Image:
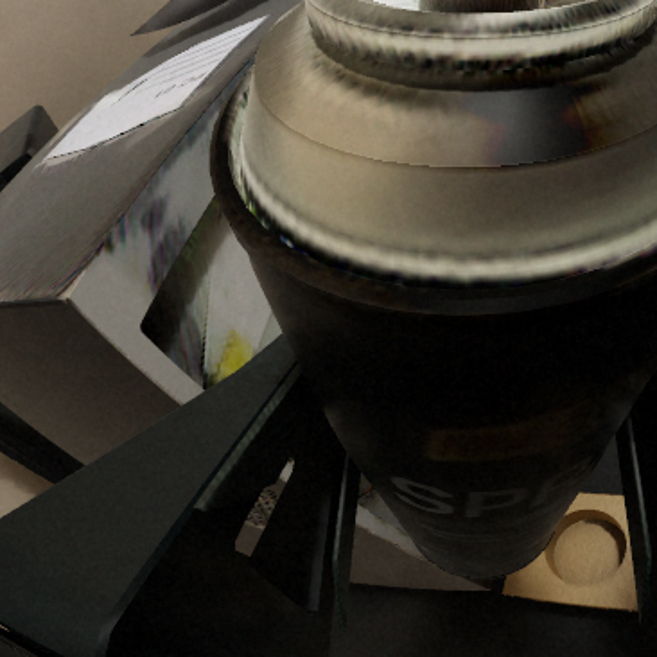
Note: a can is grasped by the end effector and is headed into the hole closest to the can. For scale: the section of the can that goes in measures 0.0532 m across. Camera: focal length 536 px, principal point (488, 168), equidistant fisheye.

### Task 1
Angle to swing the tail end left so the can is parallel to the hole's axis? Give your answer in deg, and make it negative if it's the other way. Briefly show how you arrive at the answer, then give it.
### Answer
Leading end at (481, 506)
50 mm back along its center line: (482, 465)
If it were straight, that would be at (426, 463)
The difference has a component of 53.4 px right
At about 3.65 px/mm, that's 53.4 / 3.65 = 14.6 mm
Its tail end leans asin(14.6 / 50) = 17° that way, so its leading end points left
=> +17

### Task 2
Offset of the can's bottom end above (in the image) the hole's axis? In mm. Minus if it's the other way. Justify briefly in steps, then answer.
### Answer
Leading end at (481, 506), hole at (585, 547)
Gap along the axis ≈ 191.1 mm
Pushed straight in, it lands at (568, 566)
Its miss has a component of 17.2 px toward the bottom of the picture
Scale that way ≈ 1.41 px/mm
Offset = 17.2 / 1.41 = 12.2 mm
=> -12.2

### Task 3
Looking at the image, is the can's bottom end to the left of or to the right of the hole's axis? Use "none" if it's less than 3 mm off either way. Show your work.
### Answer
Leading end at (481, 506), hole at (585, 547)
Gap along the axis ≈ 191.1 mm
Pushed straight in, it lands at (568, 566)
Its miss has a component of 17.6 px left
Scale that way ≈ 1.54 px/mm
Offset = 17.6 / 1.54 = 11.4 mm
=> Left

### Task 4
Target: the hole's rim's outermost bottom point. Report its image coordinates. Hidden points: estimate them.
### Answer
(587, 585)

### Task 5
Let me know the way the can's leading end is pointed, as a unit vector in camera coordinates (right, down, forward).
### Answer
[-0.01, 0.75, 0.66]
